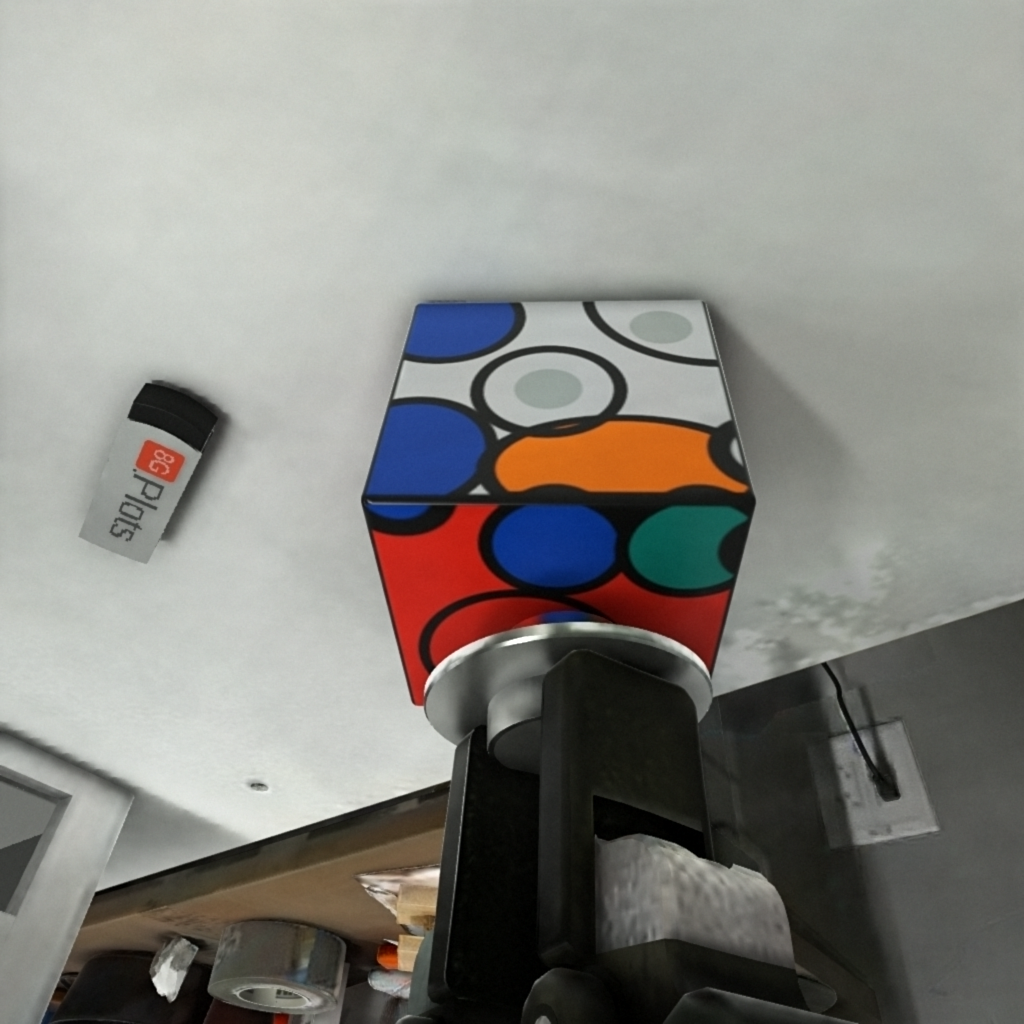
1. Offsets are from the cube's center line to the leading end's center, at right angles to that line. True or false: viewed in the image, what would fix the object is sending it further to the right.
False

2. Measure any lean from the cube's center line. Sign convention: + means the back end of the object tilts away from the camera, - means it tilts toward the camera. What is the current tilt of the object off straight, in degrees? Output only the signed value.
+5

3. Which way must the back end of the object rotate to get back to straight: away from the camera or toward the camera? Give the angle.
Toward the camera, 5°

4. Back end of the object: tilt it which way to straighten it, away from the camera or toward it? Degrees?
Toward the camera, 5°

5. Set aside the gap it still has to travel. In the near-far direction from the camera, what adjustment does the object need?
Move it nearer the camera.

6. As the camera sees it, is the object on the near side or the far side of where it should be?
the far side

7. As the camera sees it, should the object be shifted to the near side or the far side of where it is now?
the near side

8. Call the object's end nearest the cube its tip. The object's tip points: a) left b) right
a

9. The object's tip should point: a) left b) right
b
